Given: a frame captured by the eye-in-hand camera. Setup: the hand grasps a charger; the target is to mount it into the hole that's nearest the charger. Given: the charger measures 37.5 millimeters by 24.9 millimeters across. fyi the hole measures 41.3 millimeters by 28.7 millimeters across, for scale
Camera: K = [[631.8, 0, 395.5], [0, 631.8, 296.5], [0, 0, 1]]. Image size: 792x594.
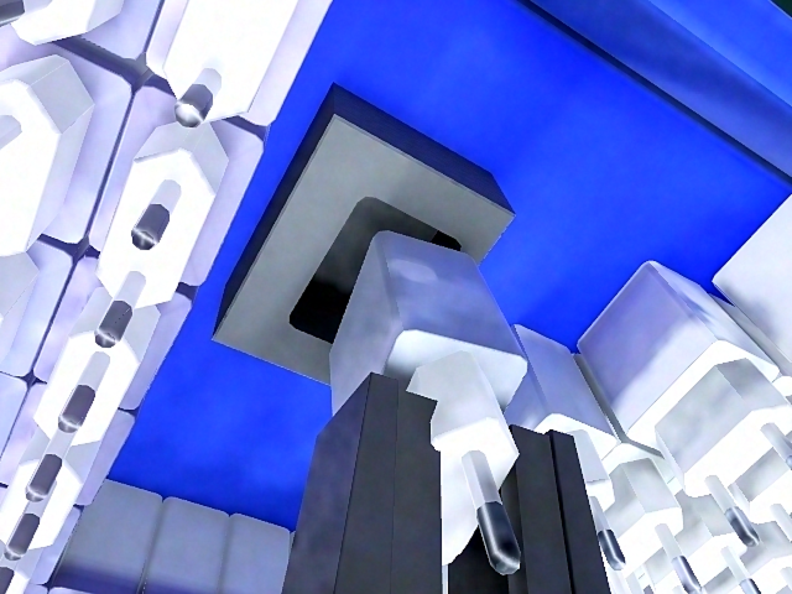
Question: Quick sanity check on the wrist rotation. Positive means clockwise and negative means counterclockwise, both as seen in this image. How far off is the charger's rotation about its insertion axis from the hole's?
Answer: -11°
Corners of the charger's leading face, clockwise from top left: (376, 225), (477, 255), (419, 382), (325, 361)

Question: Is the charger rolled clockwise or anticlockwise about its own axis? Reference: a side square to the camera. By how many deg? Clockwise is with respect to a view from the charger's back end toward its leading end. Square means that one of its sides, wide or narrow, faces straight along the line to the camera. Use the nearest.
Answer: 33 degrees clockwise
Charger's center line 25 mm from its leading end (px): (414, 371)
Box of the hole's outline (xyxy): [284, 191, 466, 364]
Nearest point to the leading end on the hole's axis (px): (375, 306)
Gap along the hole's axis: 9.8 mm

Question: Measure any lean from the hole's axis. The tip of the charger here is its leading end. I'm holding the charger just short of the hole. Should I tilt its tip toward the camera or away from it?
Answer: Toward the camera.

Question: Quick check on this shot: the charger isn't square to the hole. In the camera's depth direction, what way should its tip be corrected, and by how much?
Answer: Toward the camera, 3°
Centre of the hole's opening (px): (373, 285)

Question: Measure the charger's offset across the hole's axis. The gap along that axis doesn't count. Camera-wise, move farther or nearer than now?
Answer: Nearer

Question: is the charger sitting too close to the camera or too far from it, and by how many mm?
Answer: too far from the camera, 1.9 mm

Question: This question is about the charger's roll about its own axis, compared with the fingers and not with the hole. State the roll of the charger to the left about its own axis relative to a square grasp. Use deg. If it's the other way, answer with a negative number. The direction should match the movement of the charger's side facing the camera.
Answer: 6
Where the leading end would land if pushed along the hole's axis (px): (395, 288)

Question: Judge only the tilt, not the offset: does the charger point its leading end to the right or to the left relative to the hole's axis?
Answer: Left
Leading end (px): (399, 309)
